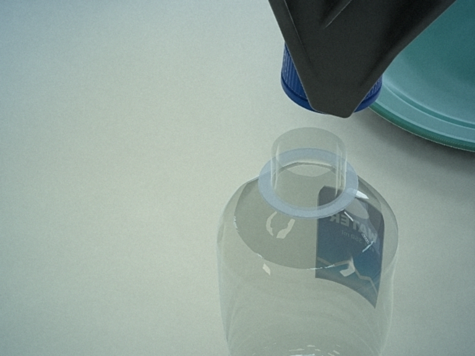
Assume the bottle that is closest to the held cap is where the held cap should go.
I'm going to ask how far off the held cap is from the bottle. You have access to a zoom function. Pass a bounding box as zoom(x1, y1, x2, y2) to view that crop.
zoom(240, 0, 450, 210)
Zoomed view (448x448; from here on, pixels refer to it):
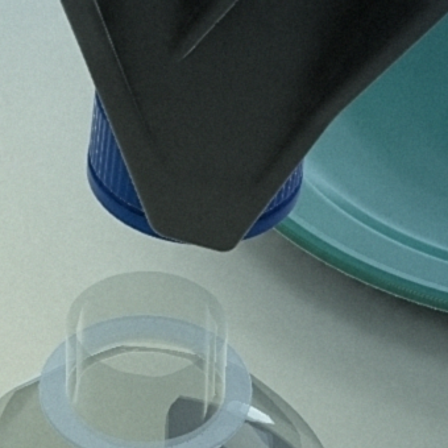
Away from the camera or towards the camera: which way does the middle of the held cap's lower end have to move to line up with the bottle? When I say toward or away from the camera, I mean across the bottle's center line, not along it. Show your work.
Lower end at (193, 175), bottle at (146, 325)
Gap along the axis ≈ 28.0 mm
Pushed straight on, it lands at (188, 322)
Its miss has a component of 3.5 px away from the camera
Scale that way ≈ 4.64 px/mm
Offset = 3.5 / 4.64 = 0.8 mm
Answer: towards
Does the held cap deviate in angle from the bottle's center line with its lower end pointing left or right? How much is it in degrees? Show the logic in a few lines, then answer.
Lower end at (193, 175)
10 mm back along its center line: (200, 119)
If it were straight, that would be at (195, 120)
The difference has a component of 5.0 px right
At about 7.28 px/mm, that's 5.0 / 7.28 = 0.7 mm
Its back end leans asin(0.7 / 10) = 4° that way, so its lower end points left
Answer: 4° left
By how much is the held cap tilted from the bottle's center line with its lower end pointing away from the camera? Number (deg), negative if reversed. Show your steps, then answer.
Lower end at (193, 175)
10 mm back along its center line: (200, 119)
If it were straight, that would be at (195, 120)
The difference has a component of 0.6 px away from the camera
At about 4.57 px/mm, that's 0.6 / 4.57 = 0.1 mm
Its back end leans asin(0.1 / 10) = 1° that way, so its lower end points towards the camera
Answer: -1
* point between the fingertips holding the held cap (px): (168, 172)
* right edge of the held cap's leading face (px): (301, 183)
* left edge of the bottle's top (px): (64, 323)
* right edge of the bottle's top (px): (228, 326)
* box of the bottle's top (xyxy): [66, 271, 226, 380]
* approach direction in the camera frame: [0.02, 0.72, 0.70]
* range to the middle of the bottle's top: 42.0 cm
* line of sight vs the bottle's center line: 47°
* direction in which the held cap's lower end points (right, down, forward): [-0.04, 0.72, 0.69]
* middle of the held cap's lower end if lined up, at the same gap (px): (149, 178)
